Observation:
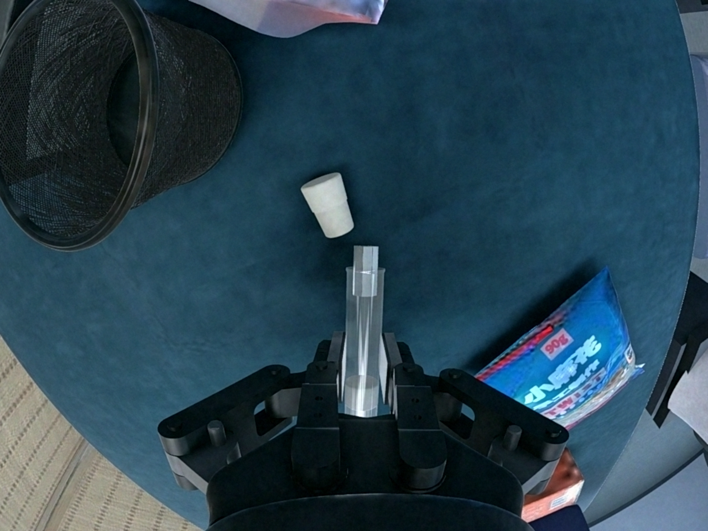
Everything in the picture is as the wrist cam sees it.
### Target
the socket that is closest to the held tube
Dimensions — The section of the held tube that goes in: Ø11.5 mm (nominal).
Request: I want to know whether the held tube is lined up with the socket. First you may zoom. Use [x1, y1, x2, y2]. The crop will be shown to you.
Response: [270, 180, 450, 360]
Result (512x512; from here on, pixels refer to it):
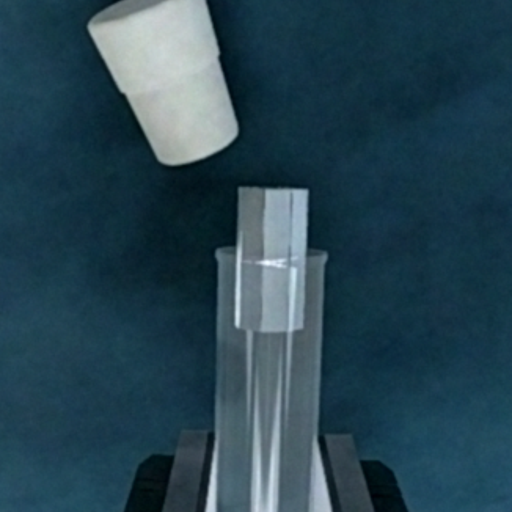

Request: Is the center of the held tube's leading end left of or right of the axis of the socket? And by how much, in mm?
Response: right, 9.4 mm

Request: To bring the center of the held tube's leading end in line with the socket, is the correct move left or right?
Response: left

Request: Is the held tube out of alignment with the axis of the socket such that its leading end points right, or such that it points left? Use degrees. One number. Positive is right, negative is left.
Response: 22

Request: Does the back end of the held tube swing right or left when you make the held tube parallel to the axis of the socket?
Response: right

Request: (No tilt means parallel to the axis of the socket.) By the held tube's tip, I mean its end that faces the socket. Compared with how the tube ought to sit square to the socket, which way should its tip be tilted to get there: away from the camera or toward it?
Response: Toward it

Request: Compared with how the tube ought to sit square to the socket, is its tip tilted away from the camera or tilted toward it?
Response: Away from the camera

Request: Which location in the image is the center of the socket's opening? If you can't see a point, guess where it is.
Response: (198, 145)

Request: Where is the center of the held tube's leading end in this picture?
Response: (272, 188)

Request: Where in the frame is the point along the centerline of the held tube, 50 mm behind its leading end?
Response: (265, 462)

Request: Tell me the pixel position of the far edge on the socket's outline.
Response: (195, 134)

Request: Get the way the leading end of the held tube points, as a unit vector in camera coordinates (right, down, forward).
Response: [0.02, -1.00, -0.09]

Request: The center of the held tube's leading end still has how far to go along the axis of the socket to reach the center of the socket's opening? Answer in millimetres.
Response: 11.8 mm

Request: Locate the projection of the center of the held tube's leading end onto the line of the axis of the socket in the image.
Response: (222, 205)

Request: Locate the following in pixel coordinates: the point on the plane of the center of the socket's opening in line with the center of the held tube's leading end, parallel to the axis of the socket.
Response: (250, 128)

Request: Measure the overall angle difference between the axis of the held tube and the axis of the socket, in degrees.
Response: 29°
